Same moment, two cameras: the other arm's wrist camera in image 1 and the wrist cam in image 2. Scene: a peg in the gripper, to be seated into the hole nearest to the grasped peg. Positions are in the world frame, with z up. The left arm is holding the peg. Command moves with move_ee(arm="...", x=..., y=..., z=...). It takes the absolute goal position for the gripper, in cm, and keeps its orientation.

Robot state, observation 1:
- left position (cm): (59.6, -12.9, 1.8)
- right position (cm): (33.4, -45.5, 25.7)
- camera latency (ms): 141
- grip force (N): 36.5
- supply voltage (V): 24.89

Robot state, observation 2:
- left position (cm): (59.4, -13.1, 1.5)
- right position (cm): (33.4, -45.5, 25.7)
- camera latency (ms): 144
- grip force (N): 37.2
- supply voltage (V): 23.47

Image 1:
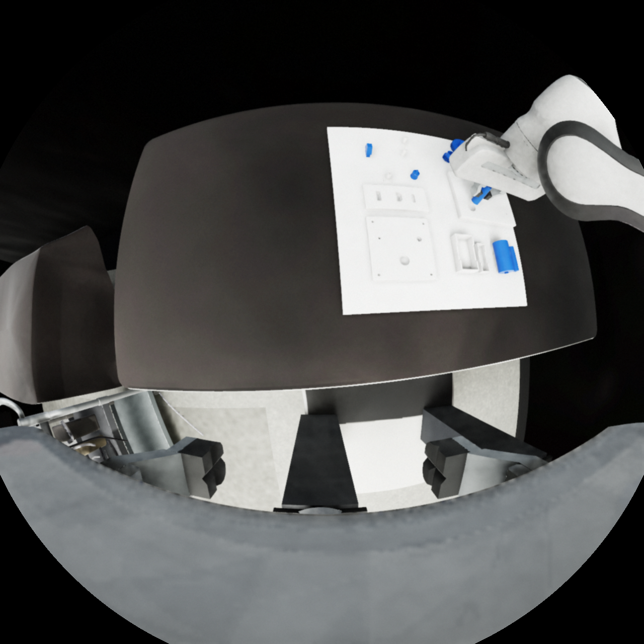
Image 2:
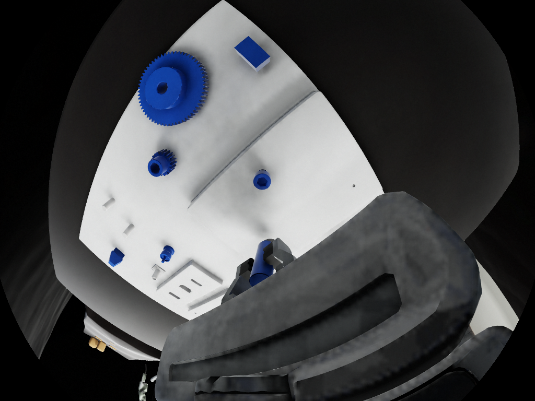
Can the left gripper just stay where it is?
move_ee(arm="left", x=59.4, y=-13.1, z=1.5)

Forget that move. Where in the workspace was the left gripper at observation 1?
(59.6, -12.9, 1.8)
